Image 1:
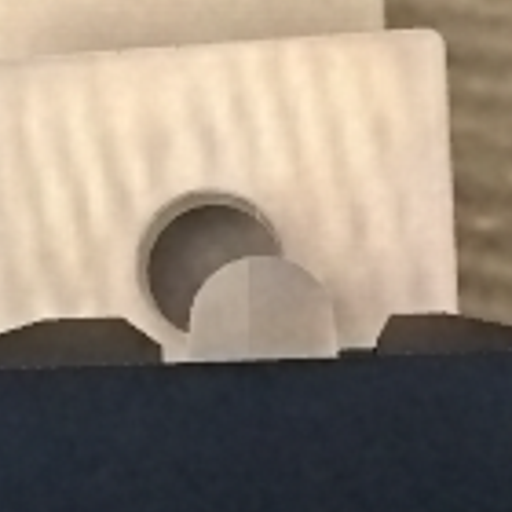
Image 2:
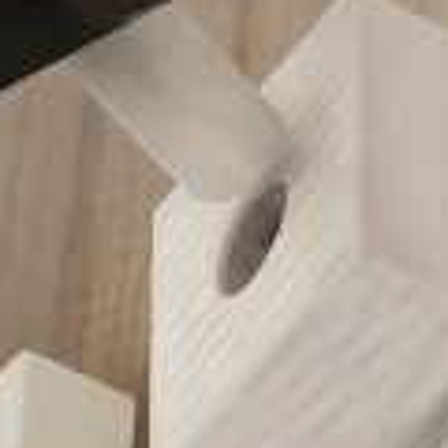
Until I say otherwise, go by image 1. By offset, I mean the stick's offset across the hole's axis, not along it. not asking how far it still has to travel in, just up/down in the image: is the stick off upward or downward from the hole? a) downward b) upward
a
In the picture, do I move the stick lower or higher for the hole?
Move it higher in the picture.
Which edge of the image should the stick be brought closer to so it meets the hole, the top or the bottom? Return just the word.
top
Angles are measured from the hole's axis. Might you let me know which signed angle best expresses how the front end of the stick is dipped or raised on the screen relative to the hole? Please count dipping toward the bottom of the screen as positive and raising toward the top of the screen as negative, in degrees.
-22°
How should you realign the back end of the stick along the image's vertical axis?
Tilt it up
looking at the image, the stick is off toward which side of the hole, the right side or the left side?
the right side
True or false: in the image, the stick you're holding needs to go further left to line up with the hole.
True
